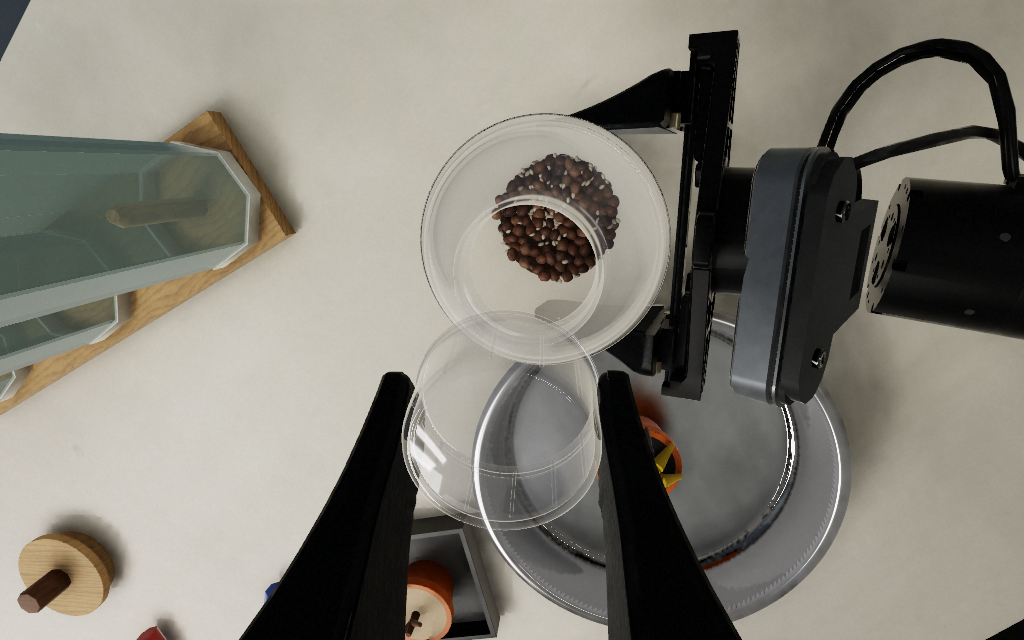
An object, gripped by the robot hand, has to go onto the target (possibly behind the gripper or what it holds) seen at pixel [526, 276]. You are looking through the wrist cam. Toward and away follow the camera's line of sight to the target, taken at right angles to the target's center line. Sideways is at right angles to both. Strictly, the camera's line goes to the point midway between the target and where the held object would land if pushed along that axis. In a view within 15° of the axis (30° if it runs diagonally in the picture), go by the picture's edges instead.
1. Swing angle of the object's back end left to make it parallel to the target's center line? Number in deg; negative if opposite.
6
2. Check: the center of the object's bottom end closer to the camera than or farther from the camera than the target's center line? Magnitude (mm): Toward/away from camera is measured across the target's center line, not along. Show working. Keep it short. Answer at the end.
Leading end at (507, 395), target at (526, 276)
Gap along the axis ≈ 15.7 mm
Pushed straight on, it lands at (515, 372)
Its miss has a component of 93.8 px farther from the camera
Scale that way ≈ 3.45 px/mm
Offset = 93.8 / 3.45 = 27.2 mm
Answer: 27.2 mm farther
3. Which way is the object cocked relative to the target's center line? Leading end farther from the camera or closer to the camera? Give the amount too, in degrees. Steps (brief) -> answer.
Leading end at (507, 395)
20 mm back along its center line: (501, 440)
If it were straight, that would be at (495, 432)
The difference has a component of 5.2 px farther from the camera
At about 4.04 px/mm, that's 5.2 / 4.04 = 1.3 mm
Its back end leans asin(1.3 / 20) = 4° that way, so its leading end points closer to the camera
Answer: 4° closer
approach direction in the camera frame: [0.13, -0.27, 0.95]
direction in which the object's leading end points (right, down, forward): [0.06, -0.37, 0.93]
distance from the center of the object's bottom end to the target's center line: 27.9 mm
